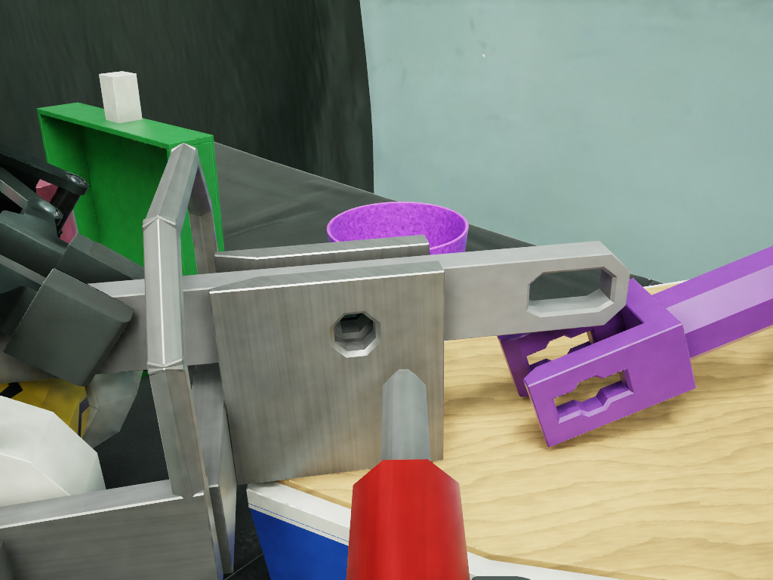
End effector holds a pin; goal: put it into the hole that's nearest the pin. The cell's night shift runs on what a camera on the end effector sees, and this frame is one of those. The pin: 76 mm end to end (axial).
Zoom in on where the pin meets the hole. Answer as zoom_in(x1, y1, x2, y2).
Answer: zoom_in(260, 200, 550, 490)
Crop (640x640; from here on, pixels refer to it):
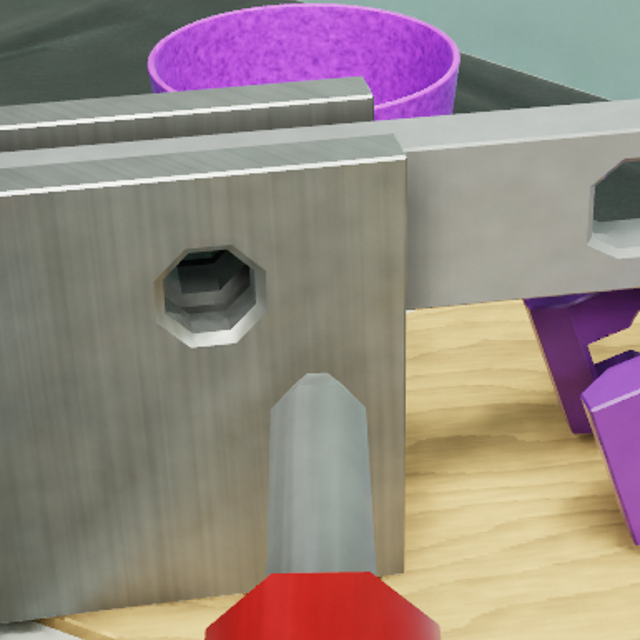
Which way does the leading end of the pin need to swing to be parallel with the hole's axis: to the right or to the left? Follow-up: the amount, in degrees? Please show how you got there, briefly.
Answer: Leading end at [317, 391]
20 mm back along its center line: [320, 538]
If it were straight, that would be at [362, 532]
The difference has a component of 41.3 px to the left
At about 13.07 px/mm, that's 41.3 / 13.07 = 3.2 mm
Its back end leans asin(3.2 / 20) = 9° that way, so its leading end points to the right
=> Left, 9°
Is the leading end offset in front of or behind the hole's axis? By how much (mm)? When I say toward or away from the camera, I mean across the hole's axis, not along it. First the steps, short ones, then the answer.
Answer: Leading end at [317, 391], hole at [211, 296]
Gap along the axis ≈ 22.7 mm
Pushed straight in, it lands at [279, 269]
Its miss has a component of 7.9 px toward the viewer
Scale that way ≈ 8.75 px/mm
Offset = 7.9 / 8.75 = 0.9 mm
=> In front, 0.9 mm
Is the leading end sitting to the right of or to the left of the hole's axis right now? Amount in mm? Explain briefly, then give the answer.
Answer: Leading end at [317, 391], hole at [211, 296]
Gap along the axis ≈ 22.7 mm
Pushed straight in, it lands at [279, 269]
Its miss has a component of 72.8 px to the right
Scale that way ≈ 10.04 px/mm
Offset = 72.8 / 10.04 = 7.3 mm
=> Right, 7.3 mm
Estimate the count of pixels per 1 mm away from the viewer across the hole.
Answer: 8.7
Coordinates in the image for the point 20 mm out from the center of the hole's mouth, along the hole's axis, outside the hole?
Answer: [236, 405]
